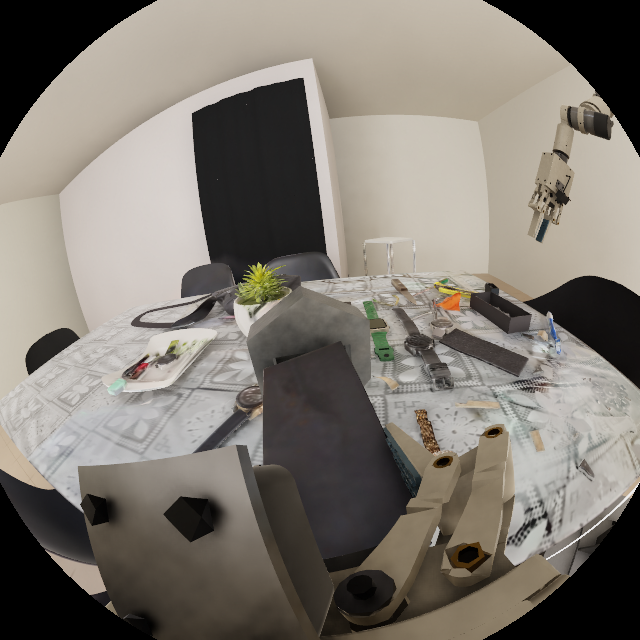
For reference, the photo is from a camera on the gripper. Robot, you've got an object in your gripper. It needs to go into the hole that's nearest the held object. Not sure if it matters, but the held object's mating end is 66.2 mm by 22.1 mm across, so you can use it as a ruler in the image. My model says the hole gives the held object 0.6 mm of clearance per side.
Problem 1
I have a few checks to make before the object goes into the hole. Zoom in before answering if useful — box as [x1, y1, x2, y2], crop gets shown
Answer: [110, 240, 500, 630]
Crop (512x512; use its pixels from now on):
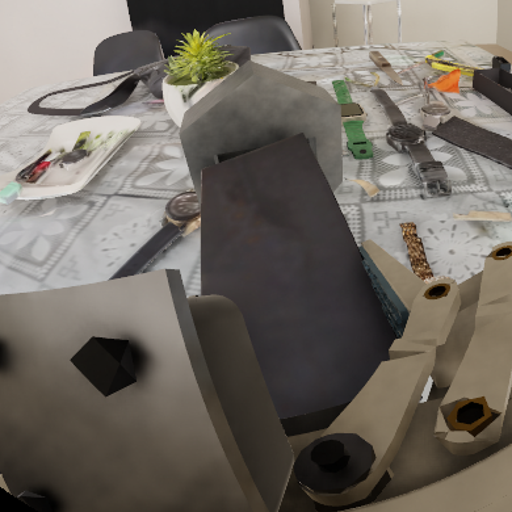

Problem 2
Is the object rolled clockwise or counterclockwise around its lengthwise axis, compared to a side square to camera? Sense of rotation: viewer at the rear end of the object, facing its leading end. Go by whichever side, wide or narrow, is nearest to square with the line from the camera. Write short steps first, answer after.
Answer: Across its leading end, its midline runs from (208, 181) to (307, 145)
Square to the camera, that would run from (205, 173) to (309, 154)
So it's rolled about 12° counterclockwise
=> Counterclockwise

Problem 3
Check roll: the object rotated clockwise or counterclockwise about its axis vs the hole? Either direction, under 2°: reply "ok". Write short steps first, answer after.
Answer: Across its leading end, its midline runs from (208, 181) to (307, 145)
Matched to the hole, that would run from (204, 172) to (309, 154)
So it's rolled about 13° counterclockwise
=> Counterclockwise

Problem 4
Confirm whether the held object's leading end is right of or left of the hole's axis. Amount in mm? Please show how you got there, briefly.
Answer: Leading end at (257, 164), hole at (267, 161)
Gap along the axis ≈ 12.5 mm
Pushed straight in, it lands at (255, 154)
Its miss has a component of 10.0 px left
Scale that way ≈ 1.53 px/mm
Offset = 10.0 / 1.53 = 6.5 mm
=> Left, 6.5 mm

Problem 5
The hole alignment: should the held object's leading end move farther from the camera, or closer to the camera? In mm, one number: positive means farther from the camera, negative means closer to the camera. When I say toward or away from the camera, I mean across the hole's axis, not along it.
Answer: 7.7

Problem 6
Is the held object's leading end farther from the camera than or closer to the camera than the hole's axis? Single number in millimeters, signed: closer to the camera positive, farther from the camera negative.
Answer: 7.7

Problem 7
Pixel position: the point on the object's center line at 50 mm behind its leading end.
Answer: (269, 223)

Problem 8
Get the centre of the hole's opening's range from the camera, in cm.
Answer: 21.5 cm

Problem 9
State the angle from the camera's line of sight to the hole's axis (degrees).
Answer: 32°

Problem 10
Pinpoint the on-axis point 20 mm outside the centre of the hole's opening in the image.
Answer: (271, 178)

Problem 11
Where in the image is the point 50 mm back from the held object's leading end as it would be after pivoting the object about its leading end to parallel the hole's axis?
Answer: (269, 217)

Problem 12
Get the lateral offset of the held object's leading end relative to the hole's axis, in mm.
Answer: 10.1 mm
